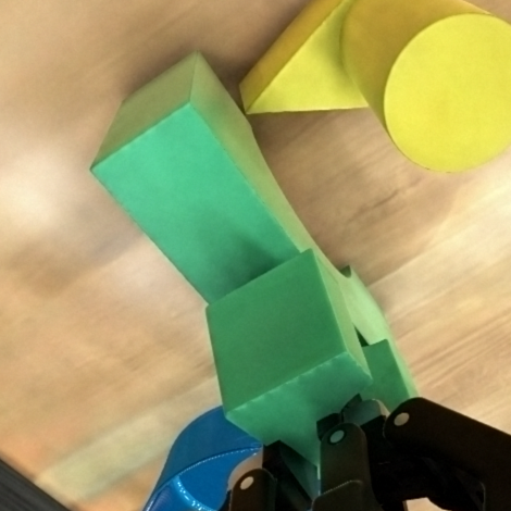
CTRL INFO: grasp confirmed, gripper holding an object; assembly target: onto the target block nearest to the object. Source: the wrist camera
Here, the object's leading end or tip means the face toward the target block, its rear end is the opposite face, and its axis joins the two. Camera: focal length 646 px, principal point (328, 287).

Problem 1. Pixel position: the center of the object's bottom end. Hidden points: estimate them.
(314, 337)
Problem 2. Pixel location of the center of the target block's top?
(281, 313)
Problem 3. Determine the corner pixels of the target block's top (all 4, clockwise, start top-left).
(86, 170), (188, 100), (424, 417), (345, 460)
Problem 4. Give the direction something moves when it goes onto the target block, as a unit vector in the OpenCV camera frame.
[-0.13, -0.51, 0.85]
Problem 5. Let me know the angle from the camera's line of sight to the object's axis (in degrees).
53 deg
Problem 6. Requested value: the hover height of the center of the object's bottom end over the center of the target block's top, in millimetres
13.5 mm
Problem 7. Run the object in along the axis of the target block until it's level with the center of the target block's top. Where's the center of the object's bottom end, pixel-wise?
(309, 314)
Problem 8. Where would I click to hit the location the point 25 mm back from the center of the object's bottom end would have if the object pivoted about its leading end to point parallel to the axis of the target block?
(323, 385)
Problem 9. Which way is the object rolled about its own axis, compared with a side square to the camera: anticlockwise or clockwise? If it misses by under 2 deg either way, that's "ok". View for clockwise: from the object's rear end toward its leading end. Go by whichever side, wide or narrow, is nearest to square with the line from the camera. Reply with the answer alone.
anticlockwise
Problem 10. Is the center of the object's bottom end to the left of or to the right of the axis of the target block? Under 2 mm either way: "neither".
right
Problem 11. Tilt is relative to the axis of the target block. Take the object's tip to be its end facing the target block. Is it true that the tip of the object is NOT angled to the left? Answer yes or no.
no
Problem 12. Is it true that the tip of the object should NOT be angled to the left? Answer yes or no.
yes
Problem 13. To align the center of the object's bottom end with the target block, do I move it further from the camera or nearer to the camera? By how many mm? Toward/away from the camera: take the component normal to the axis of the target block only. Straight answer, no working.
nearer, 2.5 mm
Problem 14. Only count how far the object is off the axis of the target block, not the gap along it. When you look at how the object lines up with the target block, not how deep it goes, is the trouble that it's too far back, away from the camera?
Yes
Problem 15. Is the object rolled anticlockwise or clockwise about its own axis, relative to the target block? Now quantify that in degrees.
clockwise, 1 deg
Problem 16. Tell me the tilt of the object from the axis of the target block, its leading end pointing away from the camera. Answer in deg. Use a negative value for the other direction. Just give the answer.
-17
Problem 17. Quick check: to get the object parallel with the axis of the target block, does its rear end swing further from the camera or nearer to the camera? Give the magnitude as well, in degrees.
nearer, 17 deg
